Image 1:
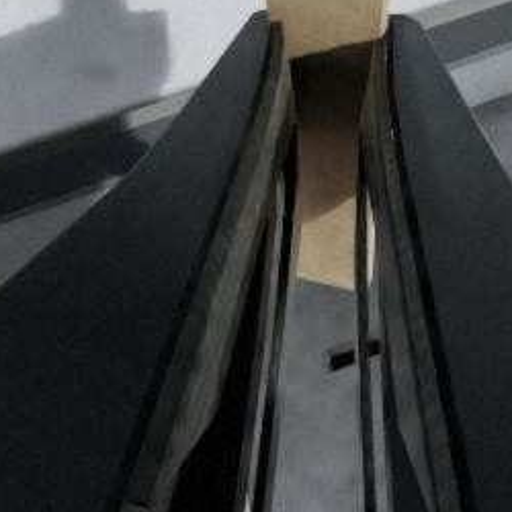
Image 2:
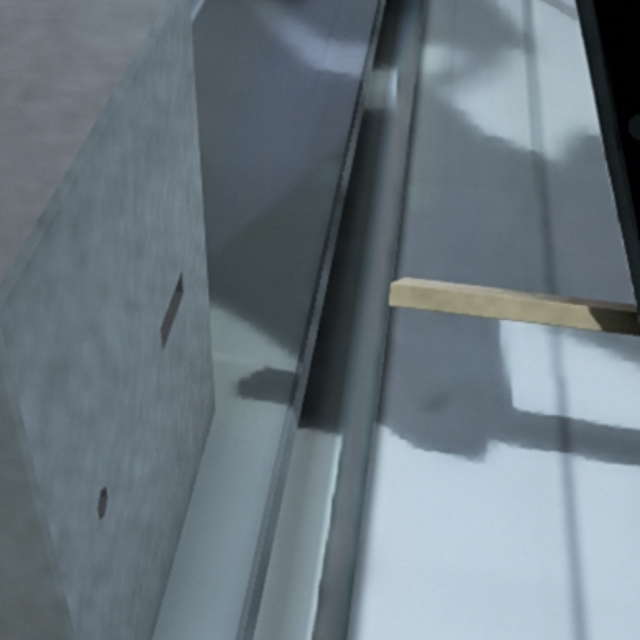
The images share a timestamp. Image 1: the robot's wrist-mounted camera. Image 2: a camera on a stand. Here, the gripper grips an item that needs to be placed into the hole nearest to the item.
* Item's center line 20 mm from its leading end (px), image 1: (327, 189)
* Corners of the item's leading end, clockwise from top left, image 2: (384, 282), (404, 277), (402, 298), (382, 305)
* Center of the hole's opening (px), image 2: (172, 310)
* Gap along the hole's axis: 29.0 mm
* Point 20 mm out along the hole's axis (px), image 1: (338, 272)

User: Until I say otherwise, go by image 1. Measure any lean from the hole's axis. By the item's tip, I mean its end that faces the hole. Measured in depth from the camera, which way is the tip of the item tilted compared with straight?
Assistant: Away from the camera

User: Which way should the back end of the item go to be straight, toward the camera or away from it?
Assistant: Away from the camera, by 7.9°.

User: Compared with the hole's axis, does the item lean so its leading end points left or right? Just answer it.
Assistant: Left

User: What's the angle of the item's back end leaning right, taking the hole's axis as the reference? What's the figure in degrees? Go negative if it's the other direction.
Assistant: 10.2

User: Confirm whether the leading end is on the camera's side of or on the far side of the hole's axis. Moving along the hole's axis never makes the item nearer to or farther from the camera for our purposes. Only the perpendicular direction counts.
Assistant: Camera's side

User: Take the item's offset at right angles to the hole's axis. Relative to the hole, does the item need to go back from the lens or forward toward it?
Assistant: Back from the lens, 6.3 mm.

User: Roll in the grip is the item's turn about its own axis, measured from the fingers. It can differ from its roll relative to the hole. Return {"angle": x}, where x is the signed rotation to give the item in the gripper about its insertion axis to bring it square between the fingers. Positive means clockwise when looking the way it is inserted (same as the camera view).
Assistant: {"angle": -14.5}

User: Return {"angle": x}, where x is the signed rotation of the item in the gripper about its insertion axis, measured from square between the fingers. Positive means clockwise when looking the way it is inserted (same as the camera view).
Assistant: {"angle": 14.5}
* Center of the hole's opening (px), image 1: (365, 346)

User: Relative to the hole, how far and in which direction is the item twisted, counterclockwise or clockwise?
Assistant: It's twisted 30.7° clockwise.

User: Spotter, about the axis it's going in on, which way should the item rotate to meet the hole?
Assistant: Counterclockwise
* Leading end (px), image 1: (329, 275)
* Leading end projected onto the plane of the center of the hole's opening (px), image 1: (370, 388)
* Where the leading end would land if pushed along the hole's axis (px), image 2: (170, 266)
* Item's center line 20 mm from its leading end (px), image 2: (540, 308)
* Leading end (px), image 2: (393, 290)
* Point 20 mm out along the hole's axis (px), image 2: (323, 325)
